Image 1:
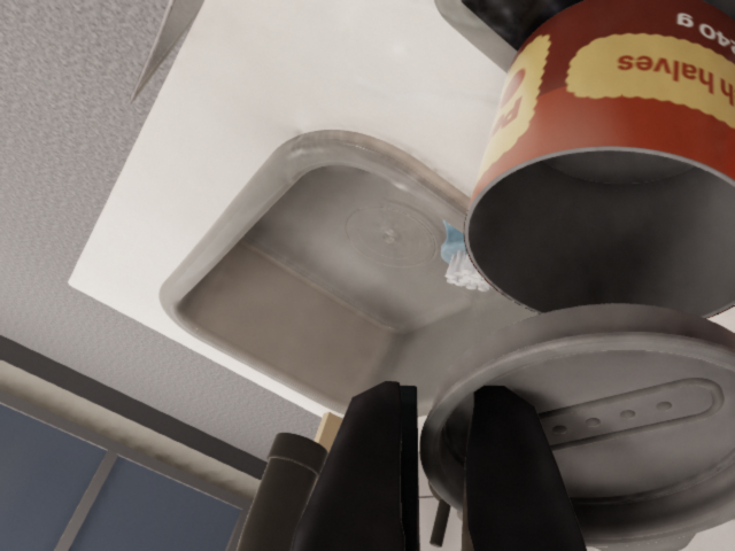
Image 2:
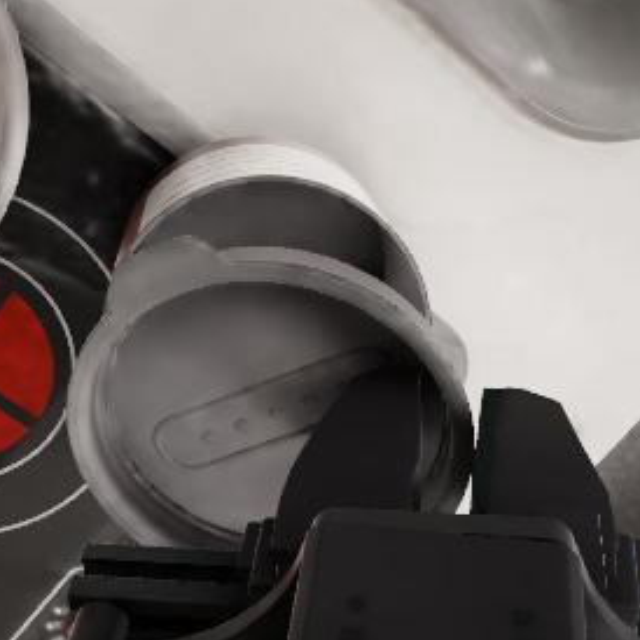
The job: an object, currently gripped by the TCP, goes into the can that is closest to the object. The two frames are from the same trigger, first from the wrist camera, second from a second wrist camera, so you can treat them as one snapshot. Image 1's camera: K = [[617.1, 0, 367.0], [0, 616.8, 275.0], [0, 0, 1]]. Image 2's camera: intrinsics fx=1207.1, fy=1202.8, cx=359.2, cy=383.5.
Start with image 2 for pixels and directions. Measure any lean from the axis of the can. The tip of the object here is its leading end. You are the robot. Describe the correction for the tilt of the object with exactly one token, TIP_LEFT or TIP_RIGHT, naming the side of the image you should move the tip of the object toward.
TIP_LEFT
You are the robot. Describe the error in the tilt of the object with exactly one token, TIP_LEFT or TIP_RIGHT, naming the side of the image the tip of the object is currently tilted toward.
TIP_RIGHT
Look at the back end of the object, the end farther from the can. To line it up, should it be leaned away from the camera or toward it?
Toward it
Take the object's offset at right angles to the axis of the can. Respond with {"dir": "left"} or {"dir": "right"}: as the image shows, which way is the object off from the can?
{"dir": "left"}
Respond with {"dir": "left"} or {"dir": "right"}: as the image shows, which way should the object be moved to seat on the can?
{"dir": "right"}
